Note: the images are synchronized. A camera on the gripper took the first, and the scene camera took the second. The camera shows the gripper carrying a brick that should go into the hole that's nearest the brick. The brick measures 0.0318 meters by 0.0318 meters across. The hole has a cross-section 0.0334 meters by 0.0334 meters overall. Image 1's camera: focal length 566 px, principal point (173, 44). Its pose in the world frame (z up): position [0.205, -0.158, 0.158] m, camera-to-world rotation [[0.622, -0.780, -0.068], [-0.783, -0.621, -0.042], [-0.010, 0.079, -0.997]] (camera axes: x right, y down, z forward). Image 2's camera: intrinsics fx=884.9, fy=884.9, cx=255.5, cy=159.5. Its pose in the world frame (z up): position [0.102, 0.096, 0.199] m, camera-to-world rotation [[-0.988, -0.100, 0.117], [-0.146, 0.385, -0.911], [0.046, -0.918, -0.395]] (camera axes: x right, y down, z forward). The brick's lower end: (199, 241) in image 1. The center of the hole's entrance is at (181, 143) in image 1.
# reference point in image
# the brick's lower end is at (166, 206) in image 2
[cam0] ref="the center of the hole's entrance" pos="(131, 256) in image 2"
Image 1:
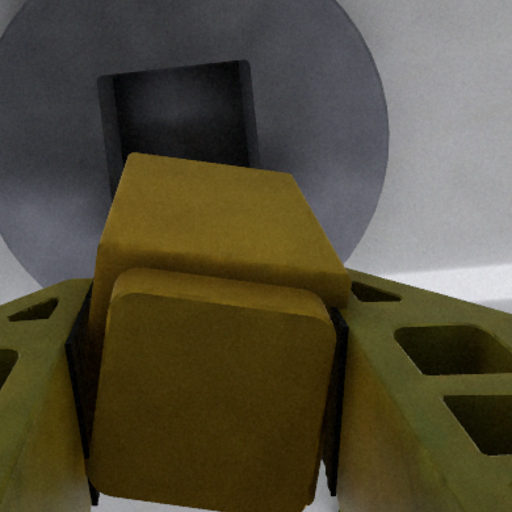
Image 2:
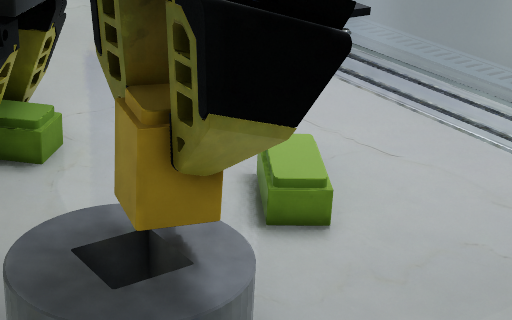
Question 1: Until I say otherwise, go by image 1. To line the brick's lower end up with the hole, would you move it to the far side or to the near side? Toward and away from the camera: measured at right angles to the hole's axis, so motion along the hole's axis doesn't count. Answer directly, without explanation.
near side
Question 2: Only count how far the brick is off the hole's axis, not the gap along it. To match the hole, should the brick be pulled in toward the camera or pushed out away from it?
Pulled in
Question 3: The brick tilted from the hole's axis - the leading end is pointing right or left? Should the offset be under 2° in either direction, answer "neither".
neither
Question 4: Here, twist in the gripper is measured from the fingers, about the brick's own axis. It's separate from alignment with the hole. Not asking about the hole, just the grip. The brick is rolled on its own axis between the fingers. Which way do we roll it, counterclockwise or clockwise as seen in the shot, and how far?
Counterclockwise, 10.2°
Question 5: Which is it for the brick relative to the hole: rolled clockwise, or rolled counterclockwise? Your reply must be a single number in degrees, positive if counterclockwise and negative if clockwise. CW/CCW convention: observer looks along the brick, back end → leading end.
-14.1
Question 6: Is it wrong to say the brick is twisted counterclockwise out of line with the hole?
Yes
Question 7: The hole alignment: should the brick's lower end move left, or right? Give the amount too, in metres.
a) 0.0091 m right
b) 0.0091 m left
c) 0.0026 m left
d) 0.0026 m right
c
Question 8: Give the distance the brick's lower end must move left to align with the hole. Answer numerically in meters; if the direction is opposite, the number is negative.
0.0026
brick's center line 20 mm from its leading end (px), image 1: (203, 298)
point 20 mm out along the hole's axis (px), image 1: (181, 170)
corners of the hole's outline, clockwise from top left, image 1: (95, 76), (249, 58), (265, 208), (114, 225)
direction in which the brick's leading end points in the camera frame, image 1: [0.02, -0.10, 0.99]
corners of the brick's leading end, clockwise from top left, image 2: (113, 193), (193, 184), (221, 221), (136, 231)
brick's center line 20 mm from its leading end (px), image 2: (168, 157)
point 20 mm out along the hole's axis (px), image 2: (131, 207)
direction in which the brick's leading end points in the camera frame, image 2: [-0.07, 0.92, 0.39]
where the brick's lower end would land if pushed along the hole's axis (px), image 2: (166, 243)
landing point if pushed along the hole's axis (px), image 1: (197, 211)
